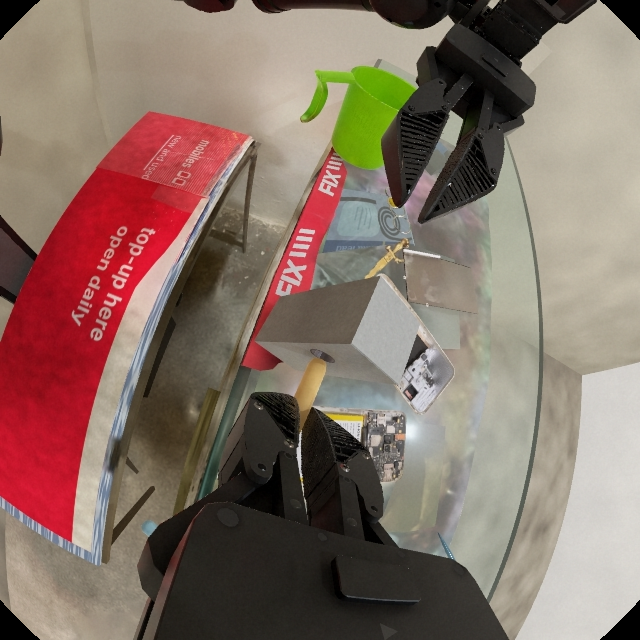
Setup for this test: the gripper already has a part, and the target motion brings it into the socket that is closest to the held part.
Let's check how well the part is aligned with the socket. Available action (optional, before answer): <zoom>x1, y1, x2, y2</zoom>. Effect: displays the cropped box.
<zoom>270, 320, 370, 420</zoom>
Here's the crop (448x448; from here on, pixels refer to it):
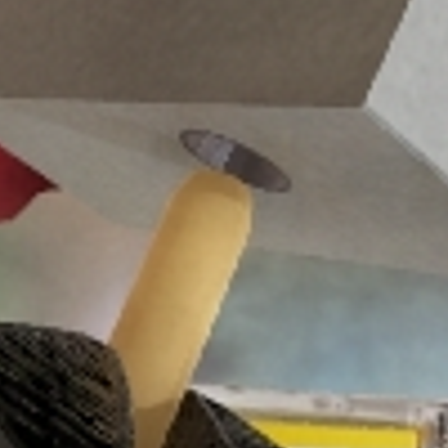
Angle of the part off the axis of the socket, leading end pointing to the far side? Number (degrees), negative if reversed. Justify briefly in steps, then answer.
If it were straight, the part would be seen about 75° from end-on
It's seen about 63° from end-on
Its rear end leans 75 - 63 = 12° to the near side, so its leading end points to the far side
Final answer: 12
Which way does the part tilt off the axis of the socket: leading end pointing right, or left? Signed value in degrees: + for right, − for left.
-3
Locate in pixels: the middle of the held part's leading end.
[221, 186]
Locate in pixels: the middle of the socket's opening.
[235, 161]
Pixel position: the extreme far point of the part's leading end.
[214, 201]
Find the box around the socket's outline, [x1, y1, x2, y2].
[186, 133, 284, 188]
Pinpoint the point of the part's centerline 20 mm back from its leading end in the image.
[175, 298]
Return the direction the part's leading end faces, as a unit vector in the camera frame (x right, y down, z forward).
[0.34, -0.75, 0.57]
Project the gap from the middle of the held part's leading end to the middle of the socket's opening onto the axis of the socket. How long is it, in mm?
3.8 mm
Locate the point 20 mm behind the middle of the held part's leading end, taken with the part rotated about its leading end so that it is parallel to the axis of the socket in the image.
[164, 301]
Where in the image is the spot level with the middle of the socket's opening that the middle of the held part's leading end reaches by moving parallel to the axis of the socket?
[231, 165]
